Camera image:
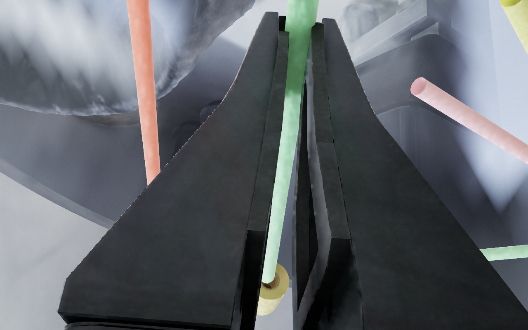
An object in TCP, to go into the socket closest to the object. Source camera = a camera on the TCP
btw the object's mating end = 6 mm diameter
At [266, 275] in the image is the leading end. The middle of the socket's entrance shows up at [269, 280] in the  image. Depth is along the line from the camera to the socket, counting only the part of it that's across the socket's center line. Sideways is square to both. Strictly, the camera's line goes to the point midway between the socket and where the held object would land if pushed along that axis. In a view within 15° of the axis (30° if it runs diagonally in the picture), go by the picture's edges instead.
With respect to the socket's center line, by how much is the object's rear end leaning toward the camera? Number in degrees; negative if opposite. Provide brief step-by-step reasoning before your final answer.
If it were straight, the object would be seen about 17° from end-on
It's seen about 22° from end-on
Its rear end leans 22 - 17 = 5° away from the camera, so its leading end points toward the camera
Answer: -5
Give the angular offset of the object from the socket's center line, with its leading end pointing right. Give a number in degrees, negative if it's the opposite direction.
7
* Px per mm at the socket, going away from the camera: 2.5
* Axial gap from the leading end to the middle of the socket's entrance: 4.8 mm
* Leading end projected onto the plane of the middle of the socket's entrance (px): [265, 279]
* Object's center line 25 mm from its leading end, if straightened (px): [275, 256]
